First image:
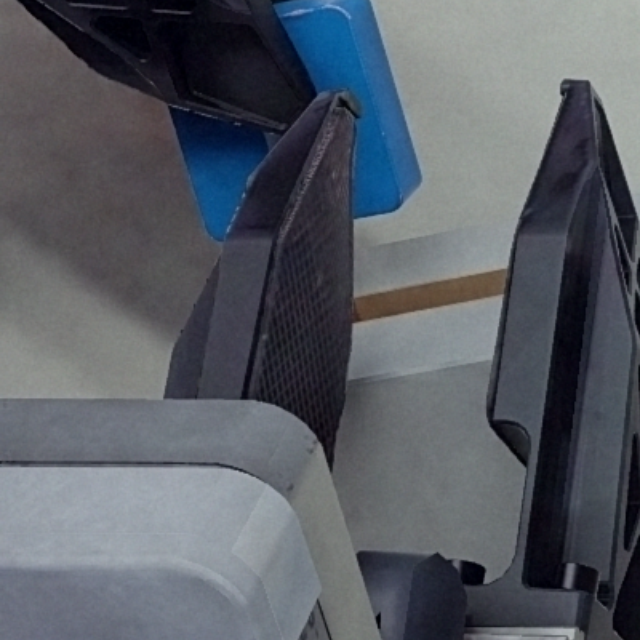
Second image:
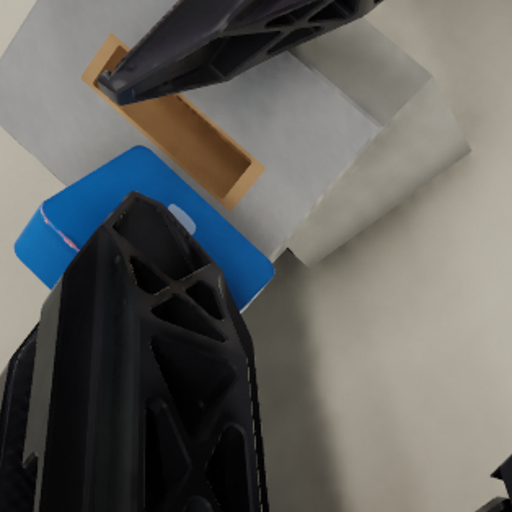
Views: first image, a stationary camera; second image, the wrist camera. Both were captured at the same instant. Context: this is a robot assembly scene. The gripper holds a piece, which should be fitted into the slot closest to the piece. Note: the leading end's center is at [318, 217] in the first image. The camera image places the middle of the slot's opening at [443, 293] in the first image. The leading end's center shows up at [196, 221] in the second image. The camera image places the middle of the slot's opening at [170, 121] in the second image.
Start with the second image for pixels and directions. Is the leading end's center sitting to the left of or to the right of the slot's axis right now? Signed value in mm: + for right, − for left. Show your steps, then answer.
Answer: Leading end at [196, 221], slot at [170, 121]
Gap along the axis ≈ 14.0 mm
Pushed straight in, it lands at [227, 195]
Its miss has a component of 56.6 px right
Scale that way ≈ 5.04 px/mm
Offset = 56.6 / 5.04 = 11.2 mm
So: 11.2
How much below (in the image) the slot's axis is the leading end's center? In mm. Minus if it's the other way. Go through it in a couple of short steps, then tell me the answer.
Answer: Leading end at [196, 221], slot at [170, 121]
Gap along the axis ≈ 14.0 mm
Pushed straight in, it lands at [227, 195]
Its miss has a component of 66.9 px toward the bottom of the picture
Scale that way ≈ 5.21 px/mm
Offset = 66.9 / 5.21 = 12.8 mm
So: 12.8
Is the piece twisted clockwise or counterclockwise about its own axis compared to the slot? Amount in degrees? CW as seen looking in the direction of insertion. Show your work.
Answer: Across its leading end, its midline runs from [130, 159] to [264, 284]
Matched to the slot, that would run from [129, 160] to [264, 284]
So it's rolled about 0°
So: 0°
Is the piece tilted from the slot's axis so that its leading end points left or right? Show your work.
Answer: Leading end at [196, 221]
10 mm back along its center line: [168, 243]
If it were straight, that would be at [171, 241]
The difference has a component of 3.5 px left
At about 5.63 px/mm, that's 3.5 / 5.63 = 0.6 mm
Its back end leans asin(0.6 / 10) = 3° that way, so its leading end points right
So: right
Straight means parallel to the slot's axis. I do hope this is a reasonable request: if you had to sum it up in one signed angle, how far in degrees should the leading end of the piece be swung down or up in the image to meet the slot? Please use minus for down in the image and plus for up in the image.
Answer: -3°
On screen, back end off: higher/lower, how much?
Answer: Lower, 3°
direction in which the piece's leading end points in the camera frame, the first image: [0.26, 0.94, 0.22]
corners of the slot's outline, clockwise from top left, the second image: [119, 44], [252, 161], [222, 200], [91, 83]
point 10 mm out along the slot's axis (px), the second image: [146, 136]
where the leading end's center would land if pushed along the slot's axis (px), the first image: [348, 302]
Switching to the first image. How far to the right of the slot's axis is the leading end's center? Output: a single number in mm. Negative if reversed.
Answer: -13.5
